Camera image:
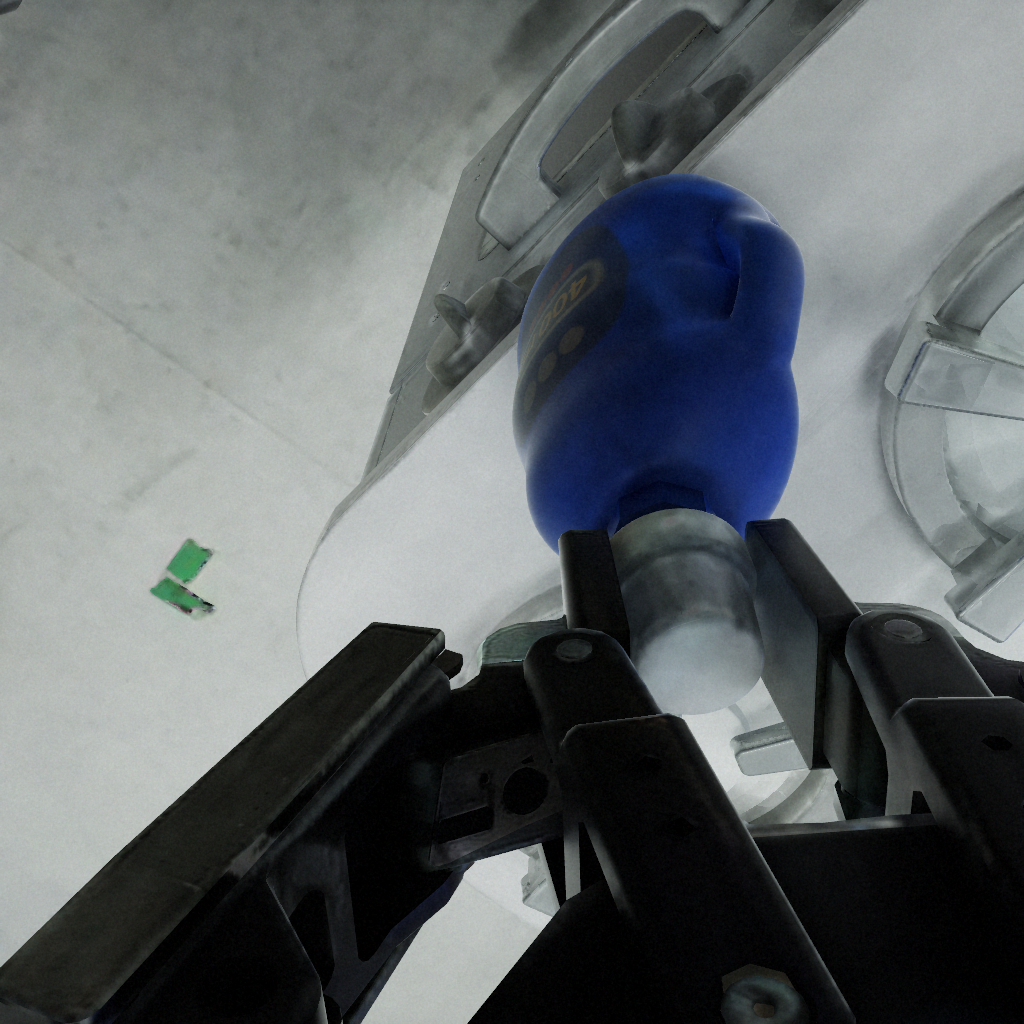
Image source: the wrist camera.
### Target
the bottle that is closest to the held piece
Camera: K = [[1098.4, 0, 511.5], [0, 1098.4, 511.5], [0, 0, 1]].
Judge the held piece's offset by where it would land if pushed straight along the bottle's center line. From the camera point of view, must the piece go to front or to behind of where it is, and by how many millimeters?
To behind, 1.7 mm

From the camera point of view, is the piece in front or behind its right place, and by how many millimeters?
In front, 1.7 mm

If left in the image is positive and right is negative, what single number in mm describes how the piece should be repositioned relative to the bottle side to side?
+0.7 mm

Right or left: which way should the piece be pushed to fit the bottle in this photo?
It should be pushed to the left.

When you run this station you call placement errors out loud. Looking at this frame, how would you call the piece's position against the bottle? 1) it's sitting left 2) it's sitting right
2

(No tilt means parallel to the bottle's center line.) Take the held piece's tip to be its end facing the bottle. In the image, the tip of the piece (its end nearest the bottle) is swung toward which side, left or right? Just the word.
left

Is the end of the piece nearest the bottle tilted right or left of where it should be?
left
